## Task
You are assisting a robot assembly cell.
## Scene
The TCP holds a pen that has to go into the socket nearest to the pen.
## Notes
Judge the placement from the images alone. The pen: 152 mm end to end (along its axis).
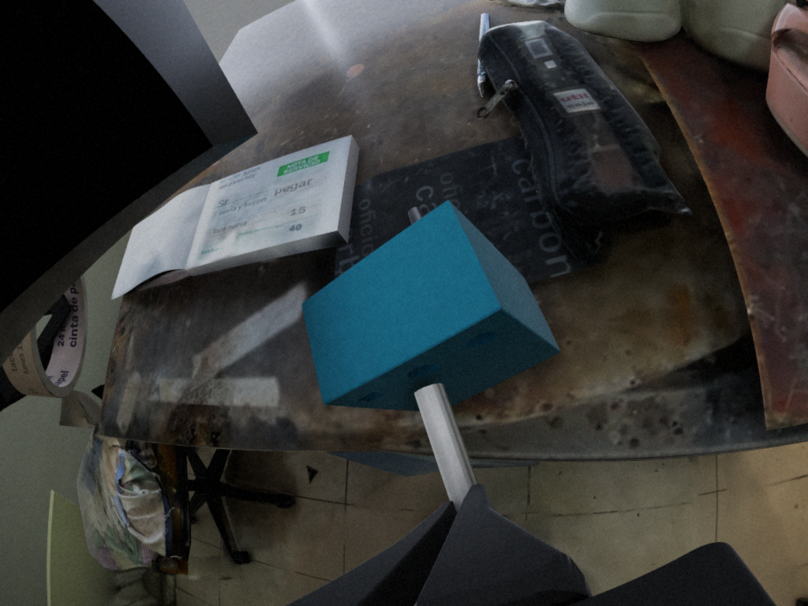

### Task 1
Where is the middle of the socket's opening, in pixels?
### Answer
[422, 371]
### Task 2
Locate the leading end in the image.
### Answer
[428, 389]
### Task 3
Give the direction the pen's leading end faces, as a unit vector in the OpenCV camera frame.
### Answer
[-0.29, -0.84, 0.45]
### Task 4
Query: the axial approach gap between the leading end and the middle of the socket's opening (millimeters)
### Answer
7.6
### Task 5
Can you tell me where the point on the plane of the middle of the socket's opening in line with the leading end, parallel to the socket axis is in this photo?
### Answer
[421, 368]
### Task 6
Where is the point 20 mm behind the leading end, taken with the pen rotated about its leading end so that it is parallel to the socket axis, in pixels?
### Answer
[448, 447]
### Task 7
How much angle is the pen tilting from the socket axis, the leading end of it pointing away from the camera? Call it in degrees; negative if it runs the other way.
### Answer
-1.1
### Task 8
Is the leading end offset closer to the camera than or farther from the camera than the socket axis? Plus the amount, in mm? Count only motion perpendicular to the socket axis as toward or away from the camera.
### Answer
3.1 mm closer
